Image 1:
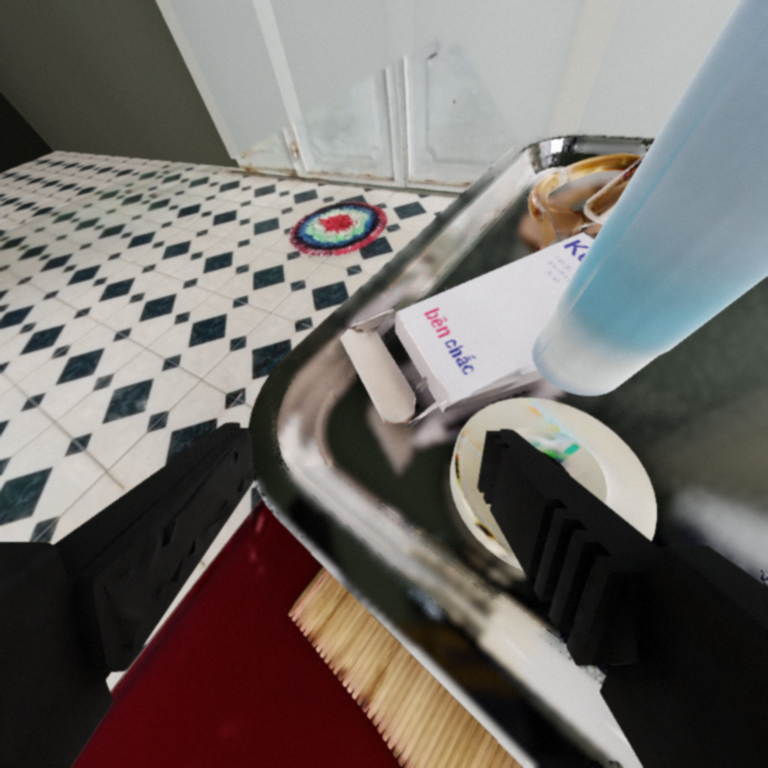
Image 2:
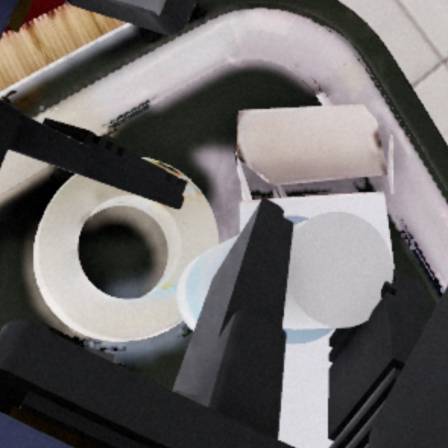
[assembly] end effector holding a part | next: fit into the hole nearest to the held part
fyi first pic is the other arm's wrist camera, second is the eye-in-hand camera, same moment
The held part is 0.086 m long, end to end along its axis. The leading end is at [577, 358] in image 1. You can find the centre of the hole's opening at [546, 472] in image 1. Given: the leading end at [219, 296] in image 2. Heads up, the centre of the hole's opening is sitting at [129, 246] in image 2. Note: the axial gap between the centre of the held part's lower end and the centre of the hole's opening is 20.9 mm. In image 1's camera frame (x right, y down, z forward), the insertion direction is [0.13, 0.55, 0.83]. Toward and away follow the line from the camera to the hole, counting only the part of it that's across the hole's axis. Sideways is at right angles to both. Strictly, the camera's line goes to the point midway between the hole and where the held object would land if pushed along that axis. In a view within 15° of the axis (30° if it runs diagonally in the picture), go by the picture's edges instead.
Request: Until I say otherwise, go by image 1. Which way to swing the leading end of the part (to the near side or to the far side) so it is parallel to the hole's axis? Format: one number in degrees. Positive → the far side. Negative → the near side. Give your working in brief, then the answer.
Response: Leading end at [577, 358]
30 mm back along its center line: [677, 245]
If it were straight, that would be at [662, 239]
The difference has a component of 0.7 px to the near side
At about 4.1 px/mm, that's 0.7 / 4.1 = 0.2 mm
Its tail end leans asin(0.2 / 30) = 0° that way
Answer: 0

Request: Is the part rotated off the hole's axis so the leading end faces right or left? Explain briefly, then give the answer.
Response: Leading end at [577, 358]
30 mm back along its center line: [677, 245]
If it were straight, that would be at [662, 239]
The difference has a component of 16.6 px right
At about 7.68 px/mm, that's 16.6 / 7.68 = 2.2 mm
Its tail end leans asin(2.2 / 30) = 4° that way, so its leading end points left
Answer: left

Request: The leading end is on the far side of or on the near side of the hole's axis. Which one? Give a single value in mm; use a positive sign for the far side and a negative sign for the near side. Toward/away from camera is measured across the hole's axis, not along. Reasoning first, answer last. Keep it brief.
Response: Leading end at [577, 358], hole at [546, 472]
Gap along the axis ≈ 20.9 mm
Pushed straight in, it lands at [546, 400]
Its miss has a component of 58.1 px to the far side
Scale that way ≈ 3.0 px/mm
Offset = 58.1 / 3.0 = 19.4 mm
Answer: 19.4

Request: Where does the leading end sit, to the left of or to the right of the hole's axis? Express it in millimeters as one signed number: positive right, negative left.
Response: -12.1
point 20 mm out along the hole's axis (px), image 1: [581, 444]
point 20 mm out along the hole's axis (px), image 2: [143, 236]
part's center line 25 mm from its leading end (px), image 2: [243, 290]
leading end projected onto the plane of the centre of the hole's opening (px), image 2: [198, 301]

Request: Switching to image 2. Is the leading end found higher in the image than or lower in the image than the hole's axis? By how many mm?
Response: 13.6 mm lower

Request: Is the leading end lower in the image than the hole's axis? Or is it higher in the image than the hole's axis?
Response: lower
